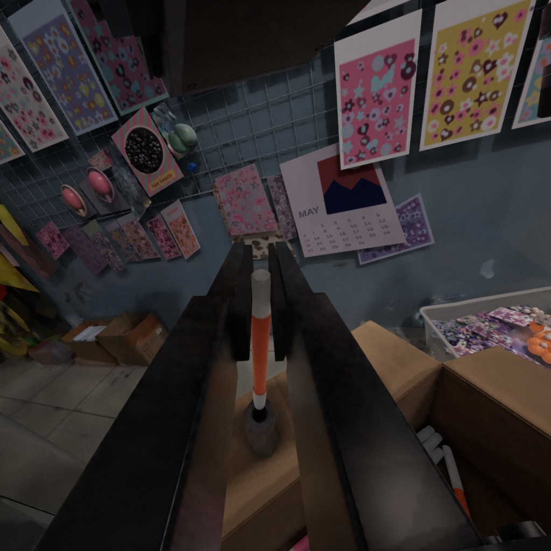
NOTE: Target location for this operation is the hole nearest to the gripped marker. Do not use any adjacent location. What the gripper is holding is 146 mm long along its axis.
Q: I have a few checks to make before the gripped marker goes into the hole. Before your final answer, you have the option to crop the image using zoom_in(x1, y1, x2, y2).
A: zoom_in(200, 370, 300, 470)
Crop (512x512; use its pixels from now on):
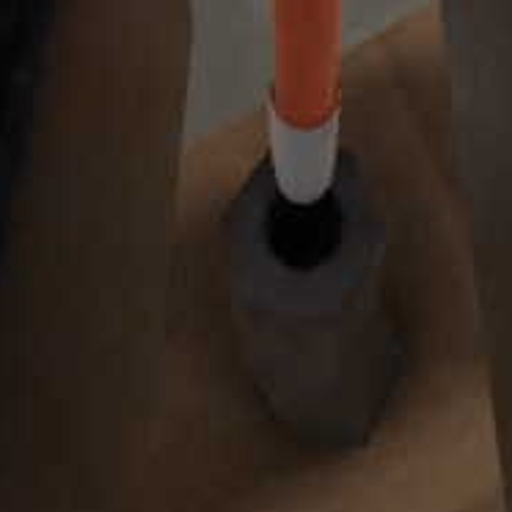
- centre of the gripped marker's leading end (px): [304, 174]
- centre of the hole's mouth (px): [303, 222]
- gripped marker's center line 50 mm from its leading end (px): [305, 64]
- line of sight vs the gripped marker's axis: 14°
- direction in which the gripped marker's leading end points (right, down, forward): [-0.06, 0.73, 0.68]
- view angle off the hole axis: 21°
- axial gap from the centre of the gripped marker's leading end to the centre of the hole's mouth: 11.0 mm
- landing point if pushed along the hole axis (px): [303, 204]
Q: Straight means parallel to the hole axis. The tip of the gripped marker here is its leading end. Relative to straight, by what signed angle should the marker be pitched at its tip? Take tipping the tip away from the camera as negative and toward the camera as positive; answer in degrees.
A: +9°
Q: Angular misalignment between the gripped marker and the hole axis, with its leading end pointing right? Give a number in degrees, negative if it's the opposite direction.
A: 0
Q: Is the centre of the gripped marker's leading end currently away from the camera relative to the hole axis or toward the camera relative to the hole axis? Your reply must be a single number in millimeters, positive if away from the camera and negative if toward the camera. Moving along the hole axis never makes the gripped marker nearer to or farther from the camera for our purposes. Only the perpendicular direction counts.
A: 2.5
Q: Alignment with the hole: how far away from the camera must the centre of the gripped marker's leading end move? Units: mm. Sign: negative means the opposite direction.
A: -2.5
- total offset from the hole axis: 2.5 mm
